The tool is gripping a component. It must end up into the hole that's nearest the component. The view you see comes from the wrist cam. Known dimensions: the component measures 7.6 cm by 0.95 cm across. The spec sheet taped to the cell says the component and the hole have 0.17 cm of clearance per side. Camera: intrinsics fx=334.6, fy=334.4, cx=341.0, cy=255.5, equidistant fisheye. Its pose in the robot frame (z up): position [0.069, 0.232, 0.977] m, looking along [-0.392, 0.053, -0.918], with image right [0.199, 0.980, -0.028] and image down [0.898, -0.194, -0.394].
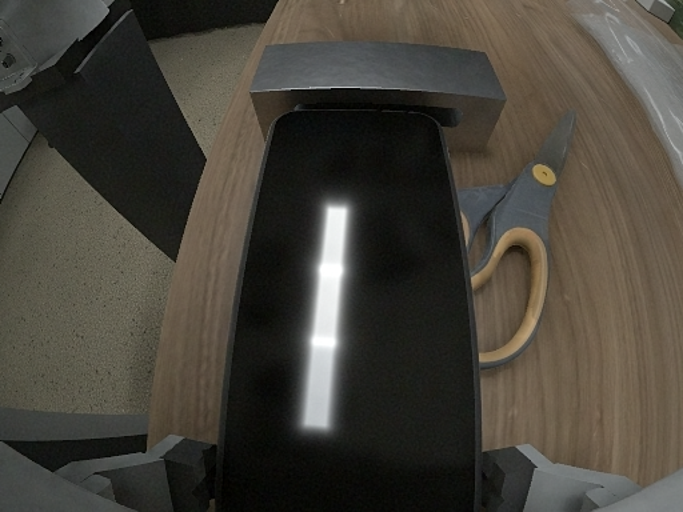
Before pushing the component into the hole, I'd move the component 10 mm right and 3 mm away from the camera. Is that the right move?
Not yet. Tilt the component's back end 4° away from the camera, pivoting on its leading end. Then make that move, and push it straight in.
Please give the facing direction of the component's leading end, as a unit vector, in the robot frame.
[-0.97, 0.23, -0.06]
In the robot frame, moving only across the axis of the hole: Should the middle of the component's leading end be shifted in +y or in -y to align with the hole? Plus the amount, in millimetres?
+y, 10 mm
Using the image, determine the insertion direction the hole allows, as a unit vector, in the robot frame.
[-0.97, 0.23, 0.00]
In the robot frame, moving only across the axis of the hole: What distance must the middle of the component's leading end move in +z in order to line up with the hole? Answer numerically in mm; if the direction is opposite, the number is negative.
-2
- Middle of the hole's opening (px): (379, 113)
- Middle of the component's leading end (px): (356, 114)
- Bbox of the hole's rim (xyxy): [295, 102, 462, 126]
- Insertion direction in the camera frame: [0.03, -0.92, 0.39]
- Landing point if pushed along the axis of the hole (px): (356, 109)
